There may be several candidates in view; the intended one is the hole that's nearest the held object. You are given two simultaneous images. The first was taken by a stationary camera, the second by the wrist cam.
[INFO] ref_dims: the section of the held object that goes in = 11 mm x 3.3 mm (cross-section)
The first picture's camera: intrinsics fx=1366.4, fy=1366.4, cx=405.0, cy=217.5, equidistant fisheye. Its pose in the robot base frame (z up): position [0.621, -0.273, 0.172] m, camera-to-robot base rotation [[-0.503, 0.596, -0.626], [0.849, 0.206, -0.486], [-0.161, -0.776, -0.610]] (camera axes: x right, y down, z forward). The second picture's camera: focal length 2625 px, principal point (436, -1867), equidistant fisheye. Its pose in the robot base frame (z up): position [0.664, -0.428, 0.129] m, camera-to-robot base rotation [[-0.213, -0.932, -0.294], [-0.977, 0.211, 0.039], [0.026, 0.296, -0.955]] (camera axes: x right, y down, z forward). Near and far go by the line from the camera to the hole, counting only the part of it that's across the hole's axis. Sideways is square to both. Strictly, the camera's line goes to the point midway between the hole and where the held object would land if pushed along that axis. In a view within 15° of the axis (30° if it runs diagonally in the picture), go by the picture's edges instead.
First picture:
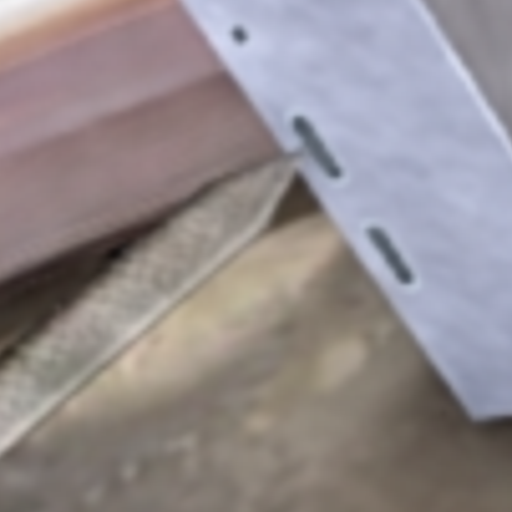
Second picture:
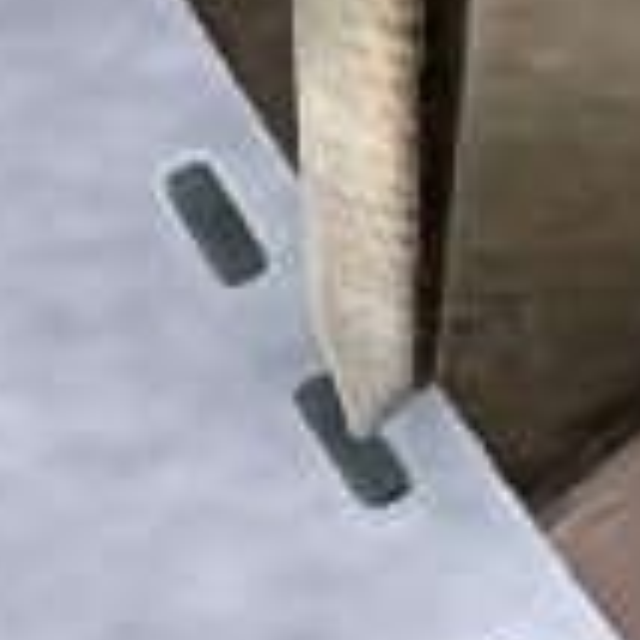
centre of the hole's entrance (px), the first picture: (316, 148)
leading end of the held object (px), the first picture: (302, 152)
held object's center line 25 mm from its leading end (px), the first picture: (181, 254)
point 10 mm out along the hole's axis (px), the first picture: (280, 186)
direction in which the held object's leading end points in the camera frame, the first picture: [0.68, -0.61, 0.42]
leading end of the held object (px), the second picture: (369, 428)
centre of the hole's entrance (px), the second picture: (351, 439)
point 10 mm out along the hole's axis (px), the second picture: (313, 385)
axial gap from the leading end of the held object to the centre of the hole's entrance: 1.7 mm
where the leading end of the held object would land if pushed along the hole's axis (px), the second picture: (375, 437)
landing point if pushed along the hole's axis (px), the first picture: (308, 146)
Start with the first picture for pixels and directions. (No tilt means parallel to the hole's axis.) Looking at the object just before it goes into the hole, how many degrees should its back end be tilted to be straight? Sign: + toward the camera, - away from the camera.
+14°
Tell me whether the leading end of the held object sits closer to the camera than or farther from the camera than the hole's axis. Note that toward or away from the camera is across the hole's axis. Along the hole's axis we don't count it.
farther
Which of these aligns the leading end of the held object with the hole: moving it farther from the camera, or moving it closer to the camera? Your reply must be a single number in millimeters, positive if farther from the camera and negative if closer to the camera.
-1.1
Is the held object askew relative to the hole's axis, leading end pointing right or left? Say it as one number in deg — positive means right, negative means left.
6
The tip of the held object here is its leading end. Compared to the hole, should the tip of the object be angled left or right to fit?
Left.
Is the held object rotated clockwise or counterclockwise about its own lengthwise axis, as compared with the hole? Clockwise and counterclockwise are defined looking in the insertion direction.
counterclockwise
